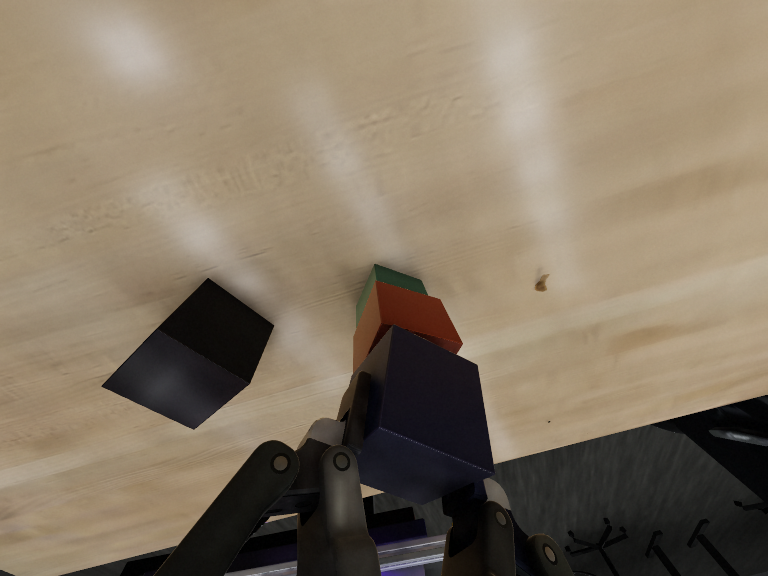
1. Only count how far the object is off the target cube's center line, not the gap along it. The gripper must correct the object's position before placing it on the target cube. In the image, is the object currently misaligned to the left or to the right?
To the right

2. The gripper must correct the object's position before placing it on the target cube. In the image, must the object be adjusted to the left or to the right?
To the left

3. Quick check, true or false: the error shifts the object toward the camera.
True

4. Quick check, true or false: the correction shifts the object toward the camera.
False

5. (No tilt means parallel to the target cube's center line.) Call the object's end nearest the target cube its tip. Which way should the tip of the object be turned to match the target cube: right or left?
Left

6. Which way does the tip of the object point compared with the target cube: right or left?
Right

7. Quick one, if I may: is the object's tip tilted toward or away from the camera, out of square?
Toward

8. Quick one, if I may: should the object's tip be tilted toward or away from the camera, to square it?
Away

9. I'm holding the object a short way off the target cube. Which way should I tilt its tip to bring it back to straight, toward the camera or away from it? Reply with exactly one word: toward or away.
away

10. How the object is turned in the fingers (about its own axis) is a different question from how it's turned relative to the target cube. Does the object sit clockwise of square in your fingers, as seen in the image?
Yes

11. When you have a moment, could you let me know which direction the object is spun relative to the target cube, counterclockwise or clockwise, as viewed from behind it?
Clockwise

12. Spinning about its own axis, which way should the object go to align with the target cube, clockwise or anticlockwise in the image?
It should go anticlockwise.
